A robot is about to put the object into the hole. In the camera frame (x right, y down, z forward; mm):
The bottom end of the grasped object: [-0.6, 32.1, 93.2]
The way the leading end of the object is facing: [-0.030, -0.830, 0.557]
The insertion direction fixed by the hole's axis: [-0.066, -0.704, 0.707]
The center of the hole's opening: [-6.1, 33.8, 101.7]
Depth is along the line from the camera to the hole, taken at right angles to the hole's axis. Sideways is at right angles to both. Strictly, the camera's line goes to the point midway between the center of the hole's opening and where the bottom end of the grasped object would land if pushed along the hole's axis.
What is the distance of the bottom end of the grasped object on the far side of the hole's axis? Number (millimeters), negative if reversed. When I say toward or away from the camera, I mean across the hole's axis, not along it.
-7.3
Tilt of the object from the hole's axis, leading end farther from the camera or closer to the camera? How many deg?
Closer, 11°
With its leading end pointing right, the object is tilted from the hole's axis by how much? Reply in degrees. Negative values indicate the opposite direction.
2
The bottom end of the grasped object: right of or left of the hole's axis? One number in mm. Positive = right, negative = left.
5.2
